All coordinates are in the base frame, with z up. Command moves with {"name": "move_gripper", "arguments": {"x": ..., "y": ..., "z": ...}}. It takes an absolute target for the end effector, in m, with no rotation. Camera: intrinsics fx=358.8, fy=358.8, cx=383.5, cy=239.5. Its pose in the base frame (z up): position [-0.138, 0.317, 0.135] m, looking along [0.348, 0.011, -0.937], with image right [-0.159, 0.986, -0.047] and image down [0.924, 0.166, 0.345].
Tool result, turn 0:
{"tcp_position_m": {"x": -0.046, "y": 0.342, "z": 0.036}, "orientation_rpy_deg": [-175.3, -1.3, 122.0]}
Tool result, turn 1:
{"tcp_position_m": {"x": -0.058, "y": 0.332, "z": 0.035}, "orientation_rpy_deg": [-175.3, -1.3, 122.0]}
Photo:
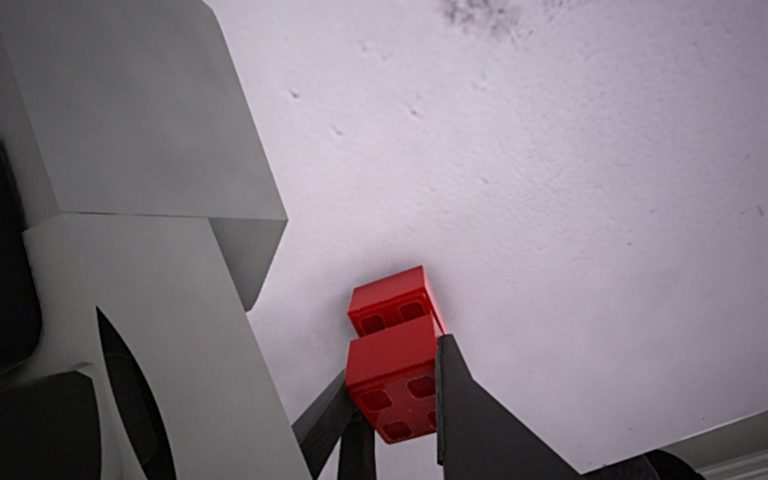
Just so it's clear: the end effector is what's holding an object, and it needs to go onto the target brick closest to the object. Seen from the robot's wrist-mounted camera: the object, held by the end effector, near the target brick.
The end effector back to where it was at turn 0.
{"name": "move_gripper", "arguments": {"x": -0.046, "y": 0.342, "z": 0.036}}
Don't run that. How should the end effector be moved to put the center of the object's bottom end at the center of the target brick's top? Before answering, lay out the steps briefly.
Now at {"x": -0.058, "y": 0.332, "z": 0.035}
Move by {"x": -0.004, "y": -0.003, "z": -0.007}
x: -0.058 - 0.004 = -0.062
y: 0.332 - 0.003 = 0.329
z: 0.035 - 0.007 = 0.028
So: {"name": "move_gripper", "arguments": {"x": -0.062, "y": 0.329, "z": 0.028}}
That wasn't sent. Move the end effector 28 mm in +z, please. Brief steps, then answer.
Now at {"x": -0.058, "y": 0.332, "z": 0.035}
Move by {"x": 0.000, "y": 0.000, "z": 0.028}
x: -0.058 + 0.000 = -0.058
y: 0.332 + 0.000 = 0.332
z: 0.035 + 0.028 = 0.063
So: {"name": "move_gripper", "arguments": {"x": -0.058, "y": 0.332, "z": 0.063}}
